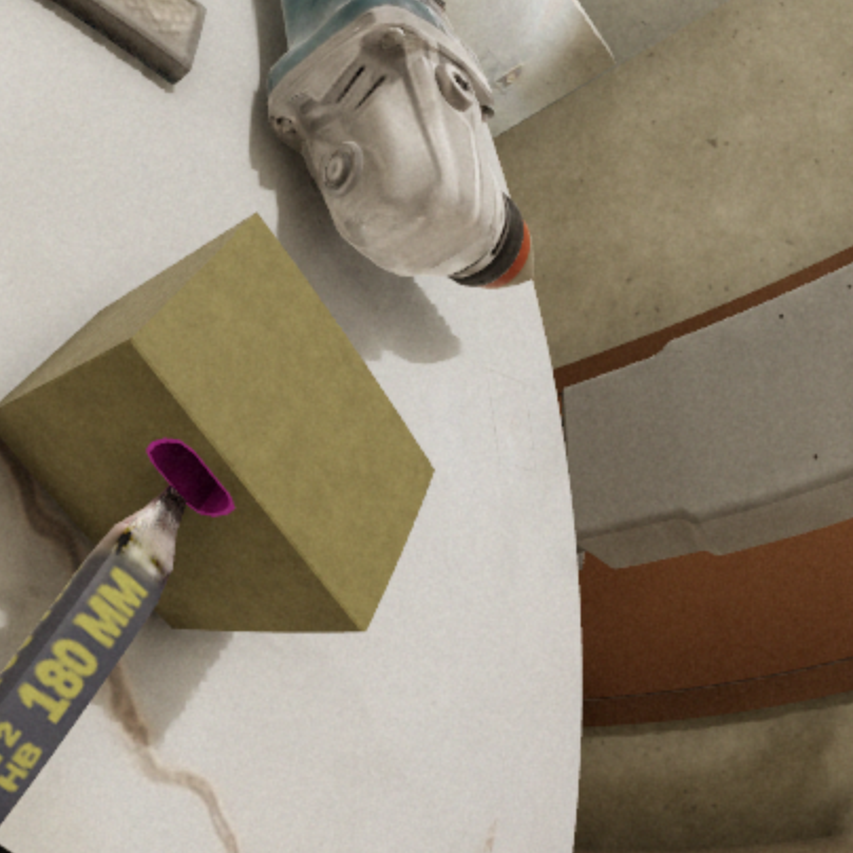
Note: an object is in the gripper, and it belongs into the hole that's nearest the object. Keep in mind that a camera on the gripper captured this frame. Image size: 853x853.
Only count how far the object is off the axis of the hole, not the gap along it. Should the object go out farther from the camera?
No

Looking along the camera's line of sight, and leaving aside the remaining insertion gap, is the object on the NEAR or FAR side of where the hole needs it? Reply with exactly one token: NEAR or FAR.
FAR

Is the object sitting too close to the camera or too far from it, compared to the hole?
Too far

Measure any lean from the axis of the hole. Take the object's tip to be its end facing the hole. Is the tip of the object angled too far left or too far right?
Too far left

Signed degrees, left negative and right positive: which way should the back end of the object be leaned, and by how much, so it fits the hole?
-4.0°

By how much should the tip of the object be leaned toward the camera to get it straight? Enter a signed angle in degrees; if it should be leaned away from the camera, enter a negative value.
-1.6°

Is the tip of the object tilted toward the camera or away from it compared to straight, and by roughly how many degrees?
Toward the camera, 1.6°

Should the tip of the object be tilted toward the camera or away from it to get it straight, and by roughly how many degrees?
Away from the camera, 1.6°
